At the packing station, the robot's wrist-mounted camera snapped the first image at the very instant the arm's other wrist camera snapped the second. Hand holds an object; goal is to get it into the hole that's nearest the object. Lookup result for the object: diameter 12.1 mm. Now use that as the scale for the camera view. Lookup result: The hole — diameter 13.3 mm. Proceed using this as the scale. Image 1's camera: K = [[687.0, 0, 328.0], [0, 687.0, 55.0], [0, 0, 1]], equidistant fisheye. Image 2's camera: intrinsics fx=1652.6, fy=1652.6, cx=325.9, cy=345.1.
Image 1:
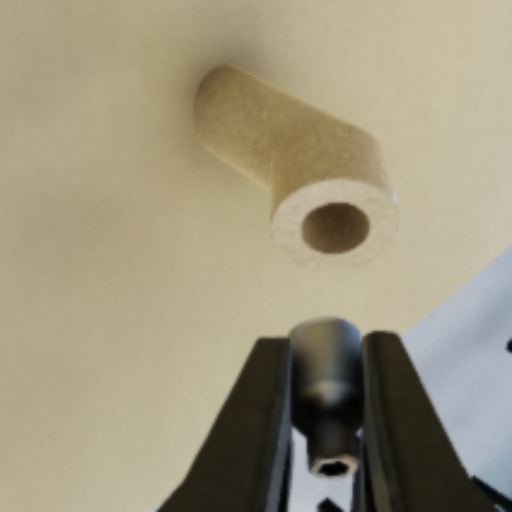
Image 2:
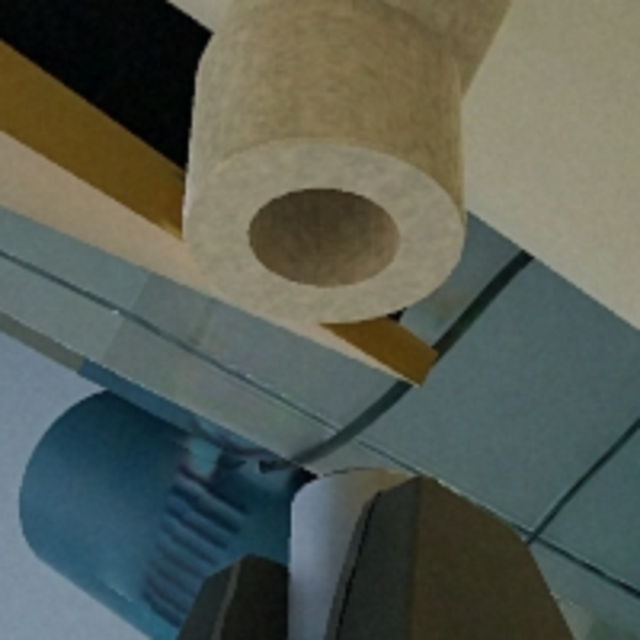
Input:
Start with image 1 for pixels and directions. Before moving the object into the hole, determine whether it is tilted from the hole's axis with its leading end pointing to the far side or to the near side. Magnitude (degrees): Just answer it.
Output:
far side, 0.6°
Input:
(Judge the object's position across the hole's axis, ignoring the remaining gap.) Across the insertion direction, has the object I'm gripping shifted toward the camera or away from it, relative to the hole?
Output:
It has shifted toward the camera.
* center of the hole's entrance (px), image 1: (335, 229)
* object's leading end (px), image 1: (323, 338)
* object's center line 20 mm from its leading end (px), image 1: (332, 448)
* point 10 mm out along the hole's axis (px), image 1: (339, 267)
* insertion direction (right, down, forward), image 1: [-0.07, -0.48, 0.87]
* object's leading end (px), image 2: (370, 501)
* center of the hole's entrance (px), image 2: (324, 239)
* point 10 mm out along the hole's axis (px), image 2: (321, 332)
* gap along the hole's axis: 26.9 mm
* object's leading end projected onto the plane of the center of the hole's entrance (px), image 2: (372, 230)
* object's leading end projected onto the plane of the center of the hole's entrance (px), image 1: (314, 223)
